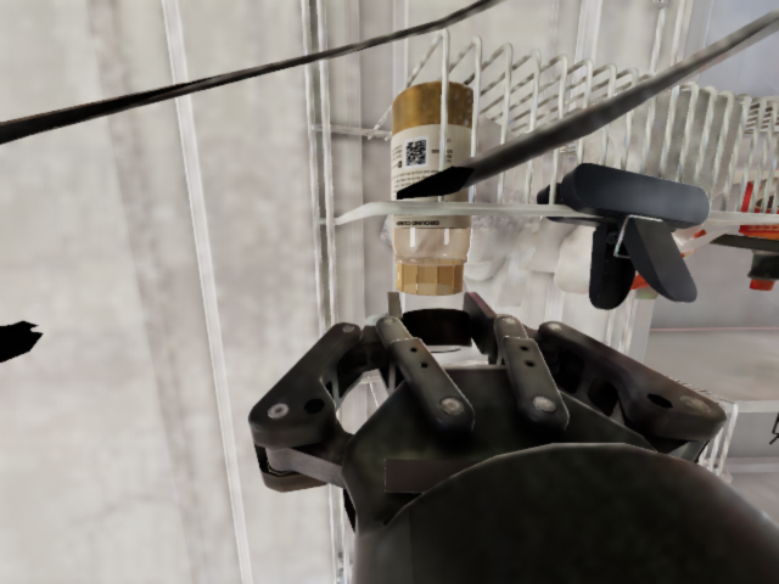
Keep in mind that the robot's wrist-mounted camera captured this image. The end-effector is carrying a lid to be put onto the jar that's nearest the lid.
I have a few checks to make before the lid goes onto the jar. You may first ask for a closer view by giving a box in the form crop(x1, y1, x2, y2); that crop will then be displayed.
crop(380, 250, 520, 390)
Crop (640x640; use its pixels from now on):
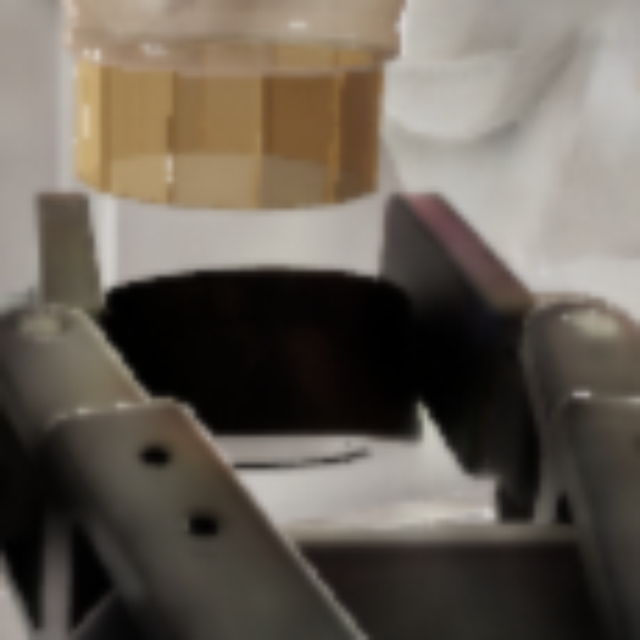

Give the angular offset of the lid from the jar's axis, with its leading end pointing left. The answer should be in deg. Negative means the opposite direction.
5

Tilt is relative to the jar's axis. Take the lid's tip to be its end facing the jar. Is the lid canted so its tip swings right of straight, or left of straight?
Left

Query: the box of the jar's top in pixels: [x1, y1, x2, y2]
[78, 152, 377, 210]

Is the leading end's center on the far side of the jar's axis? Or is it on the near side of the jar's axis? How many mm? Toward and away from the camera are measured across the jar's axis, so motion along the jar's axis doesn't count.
Can't tell exactly from this view: probably between 2.0 mm to the near side and 14.0 mm to the far side. I'd look again from closer, or from another side.

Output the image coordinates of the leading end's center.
x=240, y=309

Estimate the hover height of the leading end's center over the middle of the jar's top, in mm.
18.7 mm

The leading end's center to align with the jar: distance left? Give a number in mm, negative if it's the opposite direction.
2.4

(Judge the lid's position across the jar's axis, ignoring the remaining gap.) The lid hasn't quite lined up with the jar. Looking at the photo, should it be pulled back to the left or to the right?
It should be pulled back to the left.

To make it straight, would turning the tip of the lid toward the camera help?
Yes

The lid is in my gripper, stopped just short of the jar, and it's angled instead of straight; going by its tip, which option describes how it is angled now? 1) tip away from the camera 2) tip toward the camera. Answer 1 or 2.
1

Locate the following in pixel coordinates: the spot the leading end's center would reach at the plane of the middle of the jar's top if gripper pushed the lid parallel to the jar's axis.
x=244, y=174

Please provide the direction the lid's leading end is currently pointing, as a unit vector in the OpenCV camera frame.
[0.00, -0.95, 0.32]

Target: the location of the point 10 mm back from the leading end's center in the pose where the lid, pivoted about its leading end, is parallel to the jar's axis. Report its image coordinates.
x=237, y=378

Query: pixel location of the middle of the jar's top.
x=225, y=178
